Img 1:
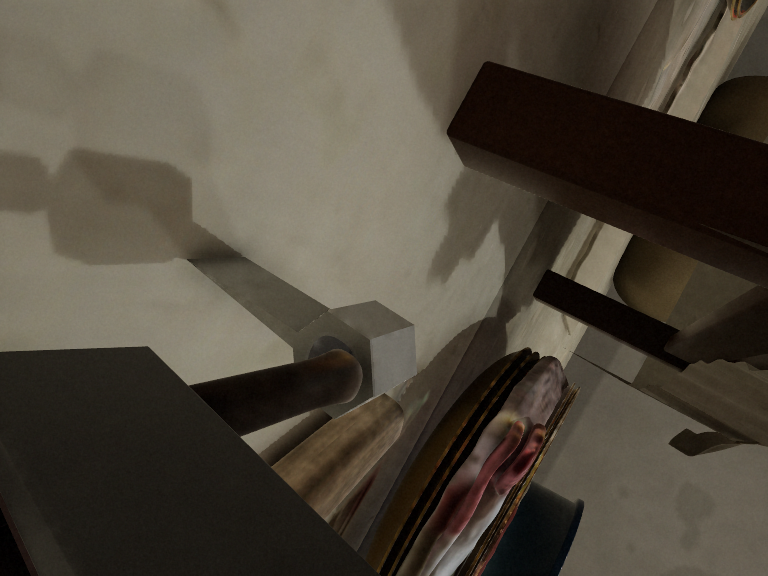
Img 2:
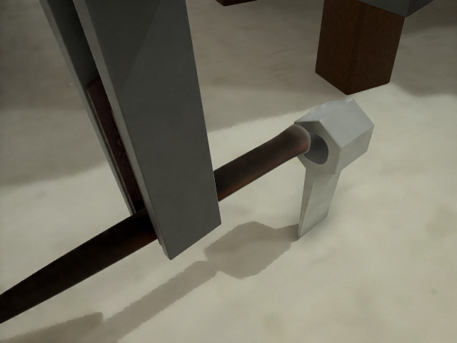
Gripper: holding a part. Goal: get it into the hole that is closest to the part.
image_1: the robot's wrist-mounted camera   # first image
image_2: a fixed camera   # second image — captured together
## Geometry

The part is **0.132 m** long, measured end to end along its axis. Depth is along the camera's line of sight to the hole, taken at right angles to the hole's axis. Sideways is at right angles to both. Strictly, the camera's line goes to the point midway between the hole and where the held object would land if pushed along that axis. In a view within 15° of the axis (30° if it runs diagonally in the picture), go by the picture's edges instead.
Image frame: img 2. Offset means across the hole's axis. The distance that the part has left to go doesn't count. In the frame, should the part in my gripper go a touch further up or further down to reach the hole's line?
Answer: down

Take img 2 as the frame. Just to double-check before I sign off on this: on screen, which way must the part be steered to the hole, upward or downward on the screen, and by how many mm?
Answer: Downward, 6.2 mm

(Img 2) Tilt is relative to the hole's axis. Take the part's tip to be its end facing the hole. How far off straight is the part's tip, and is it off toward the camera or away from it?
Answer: 3°, toward the camera

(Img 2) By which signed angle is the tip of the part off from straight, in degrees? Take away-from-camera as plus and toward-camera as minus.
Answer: -3°

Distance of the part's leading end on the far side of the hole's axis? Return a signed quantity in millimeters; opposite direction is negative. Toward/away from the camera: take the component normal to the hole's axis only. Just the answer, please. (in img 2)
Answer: -3.4
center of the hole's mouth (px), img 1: (330, 365)
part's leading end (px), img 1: (343, 374)
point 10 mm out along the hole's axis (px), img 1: (304, 375)
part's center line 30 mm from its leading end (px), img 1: (244, 403)
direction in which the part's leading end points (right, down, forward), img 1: [0.48, -0.01, 0.88]
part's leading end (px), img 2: (301, 137)
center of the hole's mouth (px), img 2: (313, 148)
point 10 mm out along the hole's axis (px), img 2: (297, 159)
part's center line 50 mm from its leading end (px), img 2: (197, 196)
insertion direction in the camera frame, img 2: [0.72, -0.44, 0.54]
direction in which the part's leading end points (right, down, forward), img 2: [0.76, -0.43, 0.48]
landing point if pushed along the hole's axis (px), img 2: (310, 131)
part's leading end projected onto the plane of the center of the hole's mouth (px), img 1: (356, 369)

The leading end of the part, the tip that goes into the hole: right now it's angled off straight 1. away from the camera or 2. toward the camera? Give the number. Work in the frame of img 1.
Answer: 1
